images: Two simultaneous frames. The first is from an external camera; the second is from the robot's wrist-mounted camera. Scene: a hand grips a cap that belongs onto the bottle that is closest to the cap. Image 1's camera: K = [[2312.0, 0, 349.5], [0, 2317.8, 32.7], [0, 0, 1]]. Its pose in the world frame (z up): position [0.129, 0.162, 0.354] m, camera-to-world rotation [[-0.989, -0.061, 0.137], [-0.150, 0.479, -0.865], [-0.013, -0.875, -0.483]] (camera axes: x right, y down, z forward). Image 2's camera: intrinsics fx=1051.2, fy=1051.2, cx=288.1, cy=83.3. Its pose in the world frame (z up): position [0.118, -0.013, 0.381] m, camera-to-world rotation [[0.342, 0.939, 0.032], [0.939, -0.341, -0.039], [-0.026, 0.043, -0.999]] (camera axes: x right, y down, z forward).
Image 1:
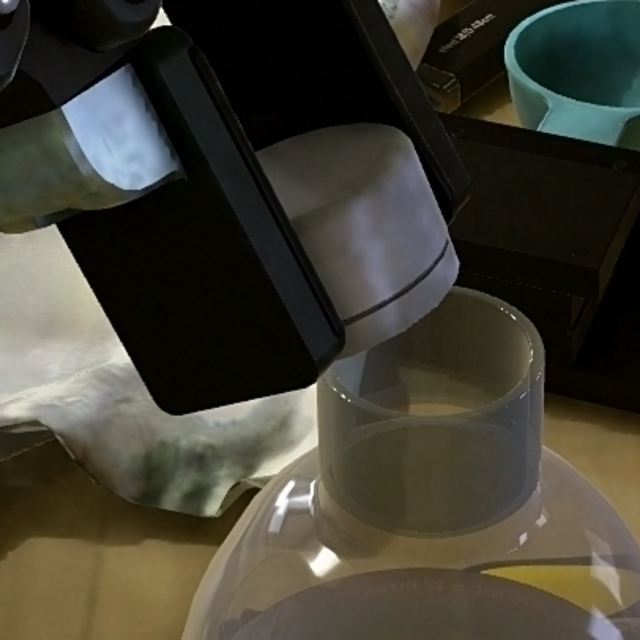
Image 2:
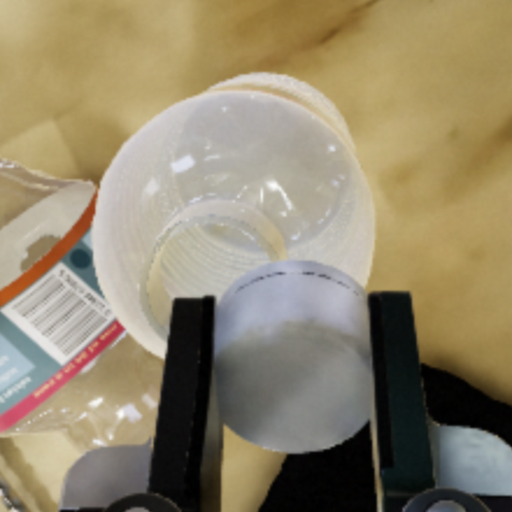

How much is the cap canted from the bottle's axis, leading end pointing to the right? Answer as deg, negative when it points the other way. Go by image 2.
0
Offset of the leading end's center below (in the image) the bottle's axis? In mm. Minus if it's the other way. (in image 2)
2.8
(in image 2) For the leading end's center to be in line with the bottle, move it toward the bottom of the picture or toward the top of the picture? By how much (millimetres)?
Up, 2.8 mm
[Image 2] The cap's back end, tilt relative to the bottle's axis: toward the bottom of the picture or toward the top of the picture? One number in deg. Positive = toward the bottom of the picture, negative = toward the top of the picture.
22
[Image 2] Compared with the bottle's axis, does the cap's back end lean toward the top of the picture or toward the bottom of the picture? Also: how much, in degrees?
Down, 22°
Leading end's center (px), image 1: (341, 306)
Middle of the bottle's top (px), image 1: (430, 349)
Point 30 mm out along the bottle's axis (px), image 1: (431, 118)
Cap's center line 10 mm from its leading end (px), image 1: (308, 222)
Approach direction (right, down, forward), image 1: [0.01, 0.88, 0.48]
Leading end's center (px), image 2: (295, 326)
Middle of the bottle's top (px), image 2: (211, 287)
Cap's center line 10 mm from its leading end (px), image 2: (294, 367)
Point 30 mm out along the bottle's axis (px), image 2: (191, 335)
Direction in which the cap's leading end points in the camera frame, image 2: [0.03, -0.42, 0.91]
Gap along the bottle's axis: 14.6 mm
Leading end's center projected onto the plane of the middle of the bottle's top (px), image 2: (297, 303)
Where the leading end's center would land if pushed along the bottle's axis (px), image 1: (343, 418)
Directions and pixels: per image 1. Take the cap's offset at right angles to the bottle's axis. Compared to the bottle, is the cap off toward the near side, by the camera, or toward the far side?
Toward the near side, 12.1 mm.
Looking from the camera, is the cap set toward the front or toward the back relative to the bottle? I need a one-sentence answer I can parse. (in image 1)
It is set toward the front.
